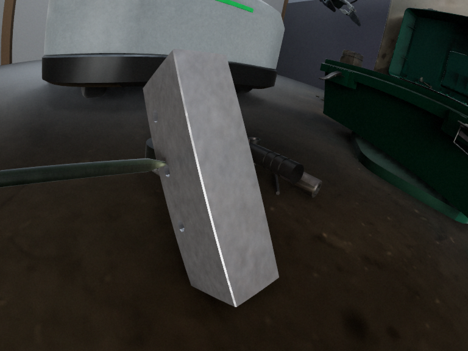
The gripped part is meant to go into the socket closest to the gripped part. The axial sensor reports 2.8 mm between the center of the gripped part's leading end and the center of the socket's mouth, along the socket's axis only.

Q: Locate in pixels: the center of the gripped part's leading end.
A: x=164, y=163

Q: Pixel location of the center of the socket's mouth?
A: x=166, y=170

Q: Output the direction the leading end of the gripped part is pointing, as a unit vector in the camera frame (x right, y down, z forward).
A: [0.67, -0.09, 0.74]

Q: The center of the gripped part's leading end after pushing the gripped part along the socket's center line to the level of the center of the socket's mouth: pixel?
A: x=170, y=162

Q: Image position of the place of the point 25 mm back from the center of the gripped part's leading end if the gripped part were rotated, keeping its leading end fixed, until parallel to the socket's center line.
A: x=112, y=174

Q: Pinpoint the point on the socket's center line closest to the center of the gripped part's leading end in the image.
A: x=161, y=171

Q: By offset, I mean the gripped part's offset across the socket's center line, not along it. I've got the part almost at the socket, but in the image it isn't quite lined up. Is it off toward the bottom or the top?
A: top

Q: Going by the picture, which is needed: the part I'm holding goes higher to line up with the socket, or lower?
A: lower

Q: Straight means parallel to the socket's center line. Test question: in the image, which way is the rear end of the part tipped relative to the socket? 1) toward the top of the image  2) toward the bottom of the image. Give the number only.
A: 1

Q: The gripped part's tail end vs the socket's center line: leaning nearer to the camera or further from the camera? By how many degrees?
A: 8° nearer

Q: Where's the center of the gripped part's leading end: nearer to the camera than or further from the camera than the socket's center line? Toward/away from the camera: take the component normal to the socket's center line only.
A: nearer

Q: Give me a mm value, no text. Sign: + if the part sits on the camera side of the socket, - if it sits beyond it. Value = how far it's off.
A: 5.4
